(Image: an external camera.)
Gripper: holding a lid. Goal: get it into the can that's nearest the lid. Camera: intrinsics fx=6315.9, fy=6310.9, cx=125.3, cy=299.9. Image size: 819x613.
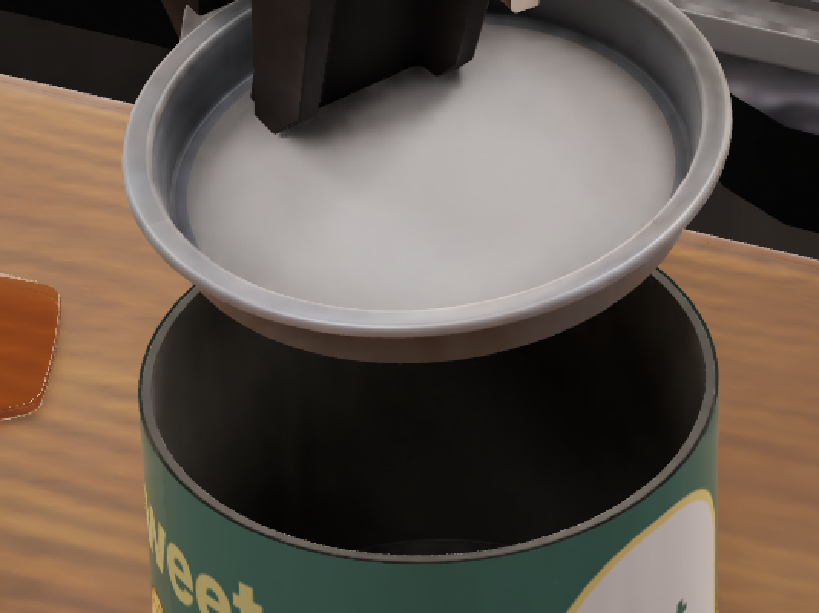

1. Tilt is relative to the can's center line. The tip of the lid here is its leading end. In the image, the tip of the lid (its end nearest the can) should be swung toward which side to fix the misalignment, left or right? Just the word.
left
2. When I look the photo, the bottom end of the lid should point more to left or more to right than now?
left
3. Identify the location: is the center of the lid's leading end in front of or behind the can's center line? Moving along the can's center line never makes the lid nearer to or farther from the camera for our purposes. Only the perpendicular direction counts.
Behind
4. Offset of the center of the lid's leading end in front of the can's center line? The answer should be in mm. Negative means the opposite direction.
-5.5
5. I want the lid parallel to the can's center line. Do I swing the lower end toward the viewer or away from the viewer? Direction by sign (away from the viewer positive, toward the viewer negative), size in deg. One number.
-3
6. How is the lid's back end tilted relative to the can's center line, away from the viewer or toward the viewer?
Toward
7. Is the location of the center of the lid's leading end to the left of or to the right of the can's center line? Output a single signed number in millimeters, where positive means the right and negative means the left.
1.0
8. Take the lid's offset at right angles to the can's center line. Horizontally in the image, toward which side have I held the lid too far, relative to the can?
The right.
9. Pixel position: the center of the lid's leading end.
[432, 187]
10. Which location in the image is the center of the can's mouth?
[428, 378]
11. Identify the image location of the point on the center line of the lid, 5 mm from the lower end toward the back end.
[427, 152]
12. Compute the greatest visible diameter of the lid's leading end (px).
538
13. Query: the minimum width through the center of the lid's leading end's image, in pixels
341
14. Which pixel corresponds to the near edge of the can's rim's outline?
[433, 557]
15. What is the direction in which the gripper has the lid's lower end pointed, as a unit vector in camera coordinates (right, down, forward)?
[0.13, 0.76, 0.64]
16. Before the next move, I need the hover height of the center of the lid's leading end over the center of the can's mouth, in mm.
22.6
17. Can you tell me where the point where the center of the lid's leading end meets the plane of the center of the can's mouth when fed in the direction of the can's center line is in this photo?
[436, 348]
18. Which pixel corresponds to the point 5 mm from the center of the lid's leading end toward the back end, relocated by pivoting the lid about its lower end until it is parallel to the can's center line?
[430, 150]
